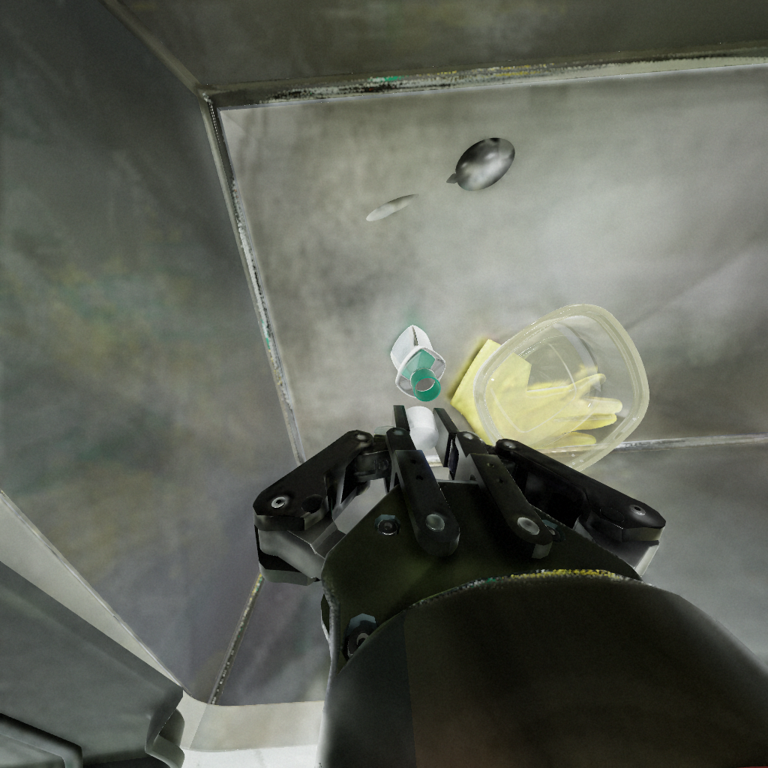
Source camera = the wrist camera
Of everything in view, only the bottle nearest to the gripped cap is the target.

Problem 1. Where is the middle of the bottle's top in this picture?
(427, 389)
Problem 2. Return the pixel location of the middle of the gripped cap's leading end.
(416, 419)
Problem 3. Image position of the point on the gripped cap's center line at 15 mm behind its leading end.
(420, 435)
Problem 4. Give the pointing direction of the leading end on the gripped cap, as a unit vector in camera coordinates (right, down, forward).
[-0.03, -0.55, 0.83]
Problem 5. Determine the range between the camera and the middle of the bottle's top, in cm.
18.5 cm
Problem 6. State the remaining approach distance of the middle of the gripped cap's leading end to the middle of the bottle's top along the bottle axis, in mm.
22 mm
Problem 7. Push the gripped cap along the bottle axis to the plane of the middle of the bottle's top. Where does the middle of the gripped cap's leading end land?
(412, 403)
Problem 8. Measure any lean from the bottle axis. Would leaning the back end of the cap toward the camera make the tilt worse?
No
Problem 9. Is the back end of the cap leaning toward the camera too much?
No
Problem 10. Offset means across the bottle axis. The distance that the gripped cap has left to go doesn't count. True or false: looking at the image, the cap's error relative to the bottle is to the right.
False
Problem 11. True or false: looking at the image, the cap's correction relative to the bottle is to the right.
True
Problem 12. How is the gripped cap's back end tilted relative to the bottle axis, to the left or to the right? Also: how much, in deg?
Left, 3 degrees
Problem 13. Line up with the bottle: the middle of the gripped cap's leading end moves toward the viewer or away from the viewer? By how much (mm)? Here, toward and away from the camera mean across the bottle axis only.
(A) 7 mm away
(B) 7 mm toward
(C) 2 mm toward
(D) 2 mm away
B
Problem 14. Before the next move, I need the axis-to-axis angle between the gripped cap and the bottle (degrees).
10 degrees
